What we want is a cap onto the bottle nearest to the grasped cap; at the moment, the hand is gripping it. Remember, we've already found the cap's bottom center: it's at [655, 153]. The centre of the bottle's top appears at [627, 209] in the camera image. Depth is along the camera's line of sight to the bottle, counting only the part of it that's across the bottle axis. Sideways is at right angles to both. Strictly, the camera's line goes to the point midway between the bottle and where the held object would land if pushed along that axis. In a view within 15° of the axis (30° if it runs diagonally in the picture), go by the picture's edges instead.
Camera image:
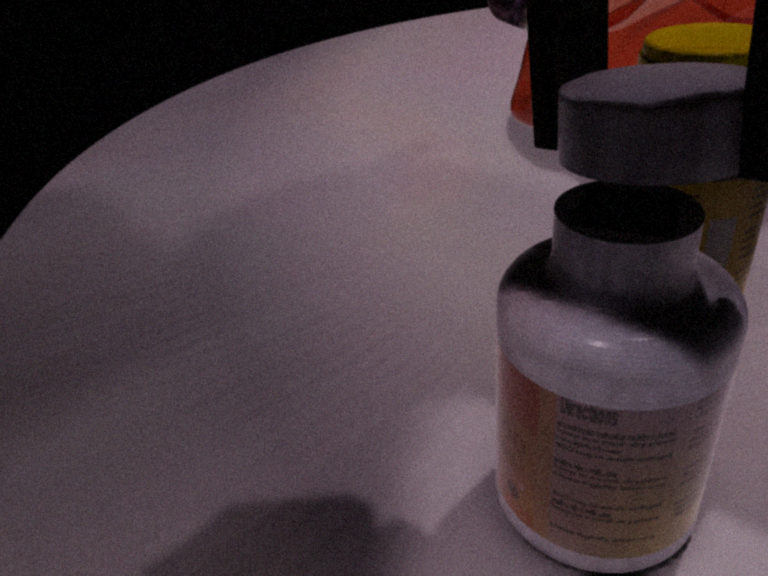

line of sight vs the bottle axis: 63°
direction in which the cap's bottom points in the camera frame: [0.12, 0.88, 0.46]
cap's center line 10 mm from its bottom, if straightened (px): [661, 105]
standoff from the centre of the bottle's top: 12 mm
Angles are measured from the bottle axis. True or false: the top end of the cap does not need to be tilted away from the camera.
True
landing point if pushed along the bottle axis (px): [647, 204]
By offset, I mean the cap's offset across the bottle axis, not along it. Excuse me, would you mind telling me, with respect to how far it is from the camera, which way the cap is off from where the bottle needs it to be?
Too far from the camera
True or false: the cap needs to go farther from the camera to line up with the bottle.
False
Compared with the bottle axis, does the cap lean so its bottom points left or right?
right
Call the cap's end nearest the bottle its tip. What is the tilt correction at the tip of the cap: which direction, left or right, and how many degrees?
Left, 4°
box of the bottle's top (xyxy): [554, 179, 704, 244]
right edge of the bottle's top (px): [706, 215]
